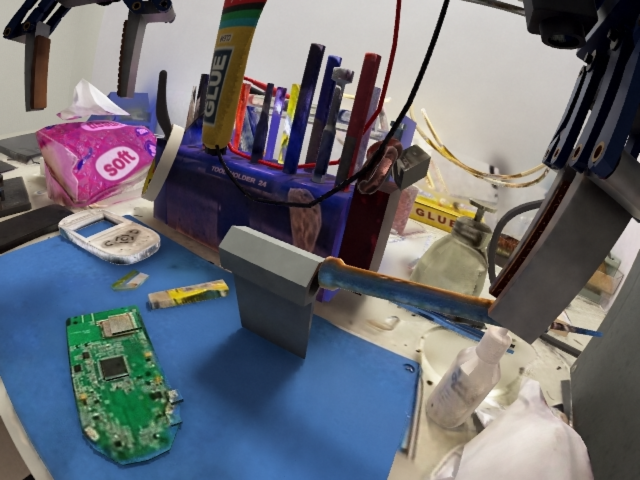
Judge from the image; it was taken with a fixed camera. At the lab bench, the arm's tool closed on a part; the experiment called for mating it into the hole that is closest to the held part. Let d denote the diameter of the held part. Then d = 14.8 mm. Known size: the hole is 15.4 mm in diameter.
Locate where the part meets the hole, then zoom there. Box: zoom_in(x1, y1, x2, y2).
zoom_in(260, 160, 450, 350)
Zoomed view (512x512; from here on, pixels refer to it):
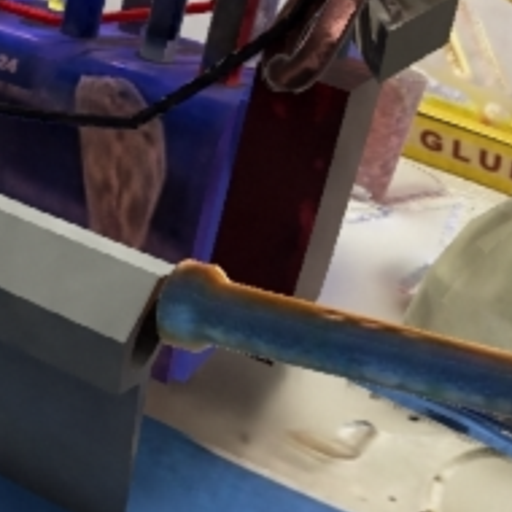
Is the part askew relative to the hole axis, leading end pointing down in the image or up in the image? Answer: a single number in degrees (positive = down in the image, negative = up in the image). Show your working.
Leading end at [172, 300]
50 mm back along its center line: [463, 373]
If it were straight, that would be at [449, 411]
The difference has a component of 37.4 px up in the image
At about 6.44 px/mm, that's 37.4 / 6.44 = 5.8 mm
Its rear end leans asin(5.8 / 50) = 7° that way, so its leading end points down in the image
=> 7
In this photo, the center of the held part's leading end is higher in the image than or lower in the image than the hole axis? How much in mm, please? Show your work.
Leading end at [172, 300], hole at [151, 331]
Gap along the axis ≈ 2.3 mm
Pushed straight in, it lands at [160, 295]
Its miss has a component of 36.3 px up in the image
Scale that way ≈ 5.77 px/mm
Offset = 36.3 / 5.77 = 6.3 mm
=> Higher, 6.3 mm
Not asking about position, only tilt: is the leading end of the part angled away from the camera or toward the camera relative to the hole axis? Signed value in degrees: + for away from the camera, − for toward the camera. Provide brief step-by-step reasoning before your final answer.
If it were straight, the part would be seen about 75° from end-on
It's seen about 64° from end-on
Its rear end leans 75 - 64 = 11° toward the camera, so its leading end points away from the camera
=> 11
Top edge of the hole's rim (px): [169, 290]
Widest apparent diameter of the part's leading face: 87 px
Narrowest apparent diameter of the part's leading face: 38 px
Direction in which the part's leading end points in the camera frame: [-0.86, -0.18, 0.47]
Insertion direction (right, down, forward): [-0.89, -0.34, 0.30]
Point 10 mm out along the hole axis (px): [203, 353]
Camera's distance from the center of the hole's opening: 14.1 cm
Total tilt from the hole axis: 14 deg
